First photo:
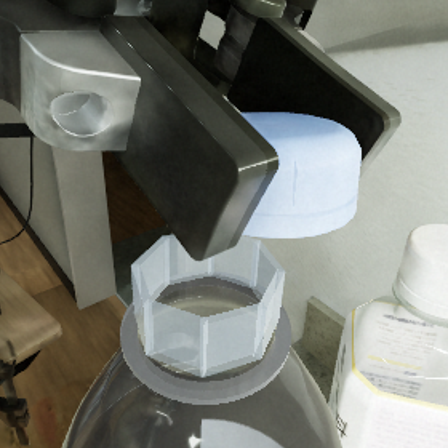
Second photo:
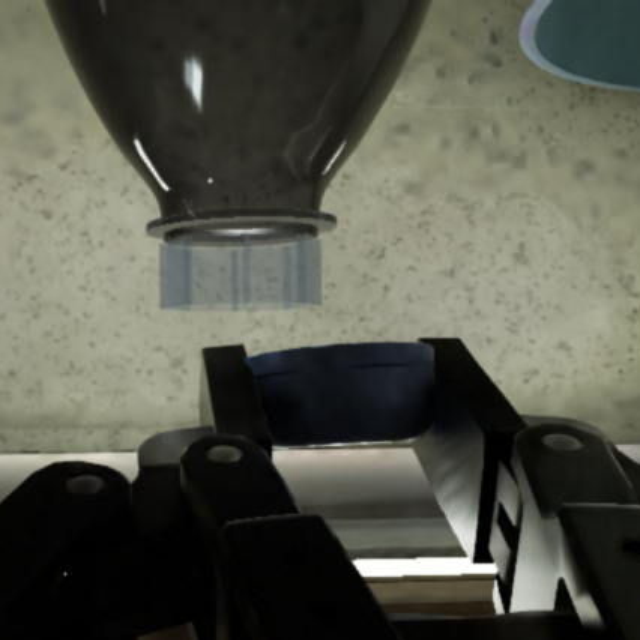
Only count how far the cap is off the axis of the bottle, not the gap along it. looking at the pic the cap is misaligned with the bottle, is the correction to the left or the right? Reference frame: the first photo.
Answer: to the left
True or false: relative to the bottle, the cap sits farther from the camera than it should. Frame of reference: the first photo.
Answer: True
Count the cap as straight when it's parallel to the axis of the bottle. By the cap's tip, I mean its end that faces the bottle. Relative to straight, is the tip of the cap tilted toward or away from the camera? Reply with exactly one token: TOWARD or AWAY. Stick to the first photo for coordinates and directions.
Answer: TOWARD
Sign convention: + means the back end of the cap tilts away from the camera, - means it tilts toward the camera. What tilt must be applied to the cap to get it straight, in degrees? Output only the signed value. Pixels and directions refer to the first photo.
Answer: -6.2
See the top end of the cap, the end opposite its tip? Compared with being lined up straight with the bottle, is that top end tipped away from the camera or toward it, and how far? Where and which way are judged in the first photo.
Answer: Away from the camera, 6.2 degrees.
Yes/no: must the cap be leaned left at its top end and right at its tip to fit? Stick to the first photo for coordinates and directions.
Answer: no
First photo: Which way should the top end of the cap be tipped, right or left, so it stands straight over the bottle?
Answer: It should be tipped right.
